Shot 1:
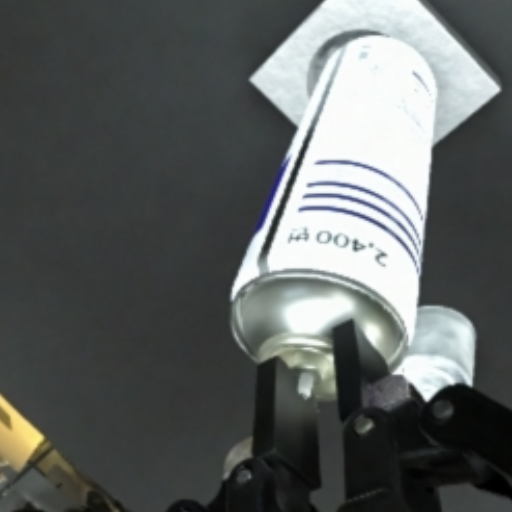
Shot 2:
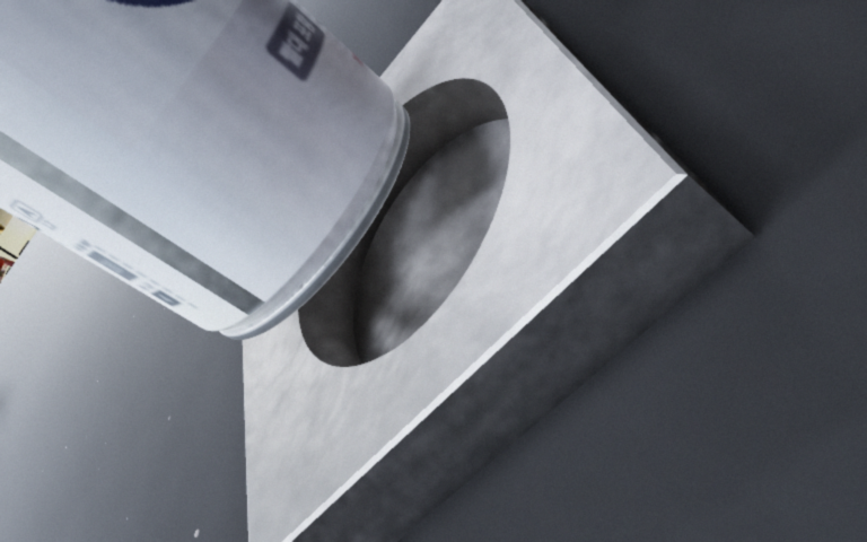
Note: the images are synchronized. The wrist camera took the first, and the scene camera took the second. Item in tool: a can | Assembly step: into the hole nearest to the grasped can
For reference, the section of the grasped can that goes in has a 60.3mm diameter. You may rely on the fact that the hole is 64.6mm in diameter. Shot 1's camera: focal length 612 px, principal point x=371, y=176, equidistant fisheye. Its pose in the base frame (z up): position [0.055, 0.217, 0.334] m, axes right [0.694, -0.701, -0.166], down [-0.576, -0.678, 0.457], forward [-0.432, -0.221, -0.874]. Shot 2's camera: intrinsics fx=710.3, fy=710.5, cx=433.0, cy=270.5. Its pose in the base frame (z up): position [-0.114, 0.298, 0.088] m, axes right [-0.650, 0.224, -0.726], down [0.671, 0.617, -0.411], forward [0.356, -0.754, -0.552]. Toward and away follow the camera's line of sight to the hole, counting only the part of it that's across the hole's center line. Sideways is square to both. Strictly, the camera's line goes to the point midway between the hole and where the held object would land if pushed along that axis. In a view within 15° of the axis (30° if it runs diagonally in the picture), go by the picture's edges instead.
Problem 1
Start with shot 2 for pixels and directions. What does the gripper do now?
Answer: Tilt the can's back end 7 degrees toward the bottom of the picture and 5 degrees to the near side, pivoting on its leading end. Move the can 8.2 mm toward the top of the picture and 8.3 mm to the near side. Then slide it straight in.
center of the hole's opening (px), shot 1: x=363, y=86
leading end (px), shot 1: x=379, y=85
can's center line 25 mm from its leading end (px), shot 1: x=373, y=109
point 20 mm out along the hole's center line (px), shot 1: x=356, y=98
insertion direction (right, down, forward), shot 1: [0.17, -0.46, 0.87]
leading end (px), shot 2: x=311, y=217
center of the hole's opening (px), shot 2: x=391, y=216
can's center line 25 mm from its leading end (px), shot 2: x=208, y=140
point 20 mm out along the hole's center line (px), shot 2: x=310, y=168
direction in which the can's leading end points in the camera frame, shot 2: [0.69, 0.54, 0.47]
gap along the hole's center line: 11.4 mm
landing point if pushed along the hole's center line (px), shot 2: x=355, y=241
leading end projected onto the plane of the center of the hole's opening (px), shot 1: x=382, y=79

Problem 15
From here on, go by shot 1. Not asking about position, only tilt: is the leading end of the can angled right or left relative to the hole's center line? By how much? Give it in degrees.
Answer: 6 degrees left

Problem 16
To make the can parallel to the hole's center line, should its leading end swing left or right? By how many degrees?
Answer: 6 degrees right
